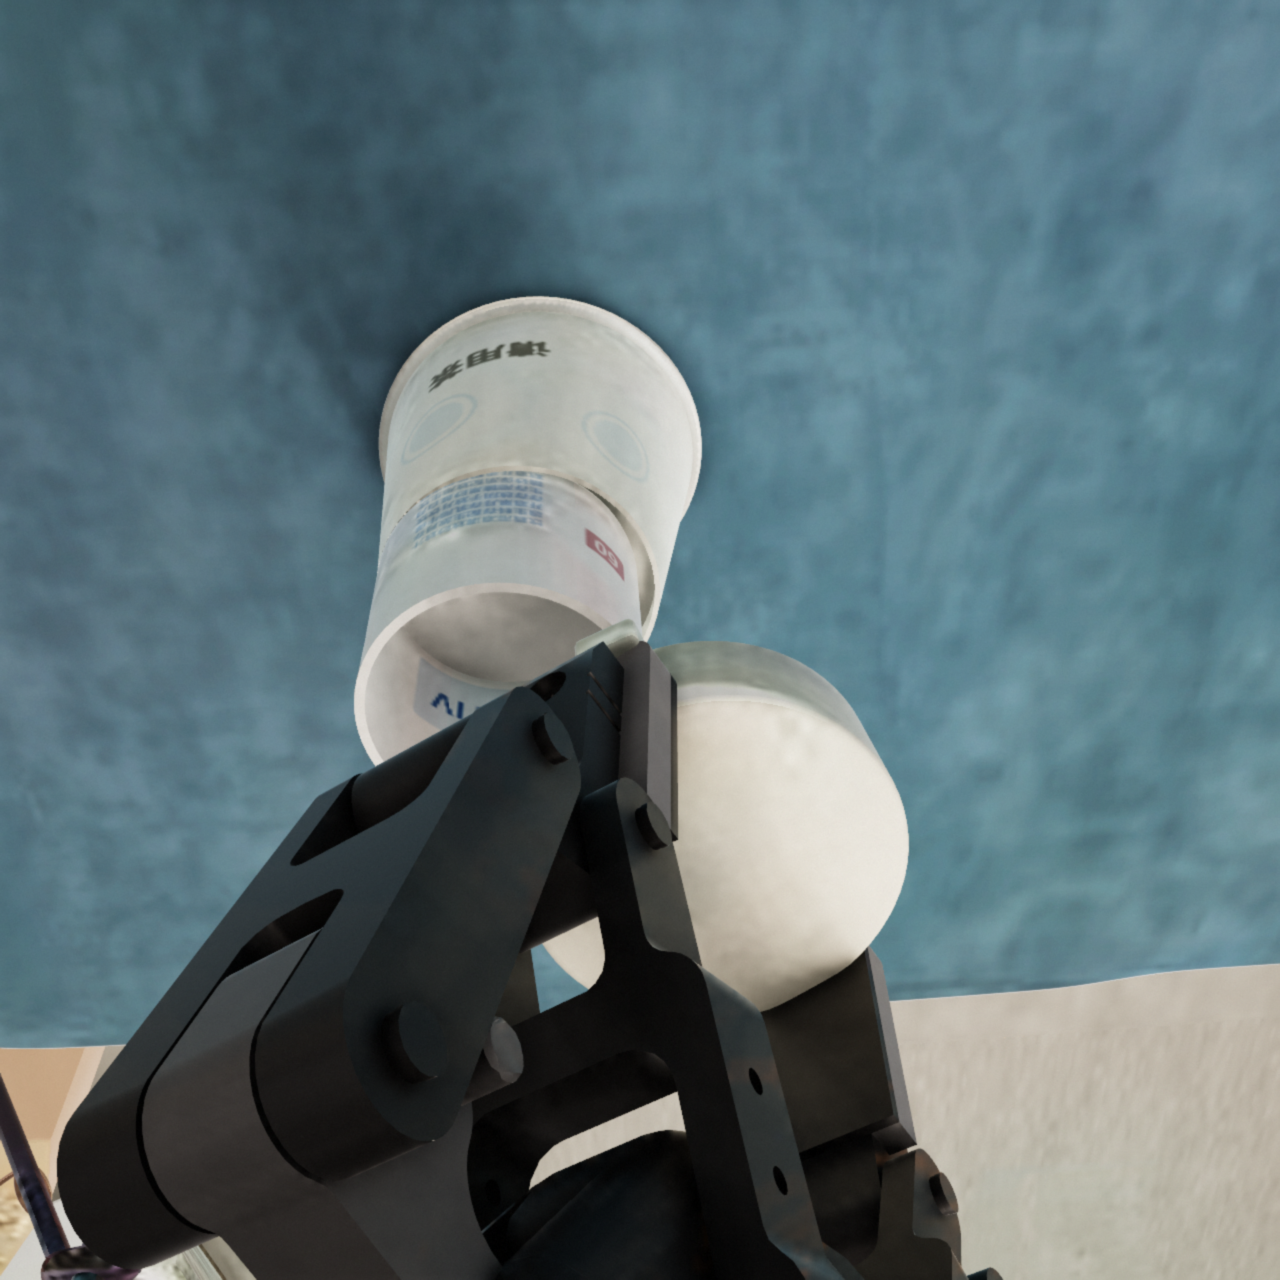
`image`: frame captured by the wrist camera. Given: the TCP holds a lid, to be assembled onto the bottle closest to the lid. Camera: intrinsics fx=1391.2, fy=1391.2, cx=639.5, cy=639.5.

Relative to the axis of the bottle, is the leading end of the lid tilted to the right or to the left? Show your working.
Leading end at (700, 796)
10 mm back along its center line: (708, 834)
If it were straight, that would be at (706, 839)
The difference has a component of 2.4 px to the right
At about 6.9 px/mm, that's 2.4 / 6.9 = 0.3 mm
Its back end leans asin(0.3 / 10) = 2° that way, so its leading end points to the left
Answer: left
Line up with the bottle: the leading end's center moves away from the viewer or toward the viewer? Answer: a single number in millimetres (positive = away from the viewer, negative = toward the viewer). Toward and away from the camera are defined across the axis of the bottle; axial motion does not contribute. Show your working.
Leading end at (700, 796), bottle at (502, 711)
Gap along the axis ≈ 24.6 mm
Pushed straight on, it lands at (686, 705)
Its miss has a component of 3.5 px away from the viewer
Scale that way ≈ 5.0 px/mm
Offset = 3.5 / 5.0 = 0.7 mm
Answer: -0.7
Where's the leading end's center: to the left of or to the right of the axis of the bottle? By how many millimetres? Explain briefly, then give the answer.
Leading end at (700, 796), bottle at (502, 711)
Gap along the axis ≈ 24.6 mm
Pushed straight on, it lands at (686, 705)
Its miss has a component of 184.4 px to the right
Scale that way ≈ 6.04 px/mm
Offset = 184.4 / 6.04 = 30.5 mm
Answer: right, 30.5 mm
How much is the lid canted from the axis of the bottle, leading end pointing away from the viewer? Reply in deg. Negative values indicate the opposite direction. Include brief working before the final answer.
If it were straight, the lid would be seen about 38° from end-on
It's seen about 34° from end-on
Its back end leans 38 - 34 = 4° toward the viewer, so its leading end points away from the viewer
Answer: 4
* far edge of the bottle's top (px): (512, 827)
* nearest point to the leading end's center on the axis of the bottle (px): (497, 803)
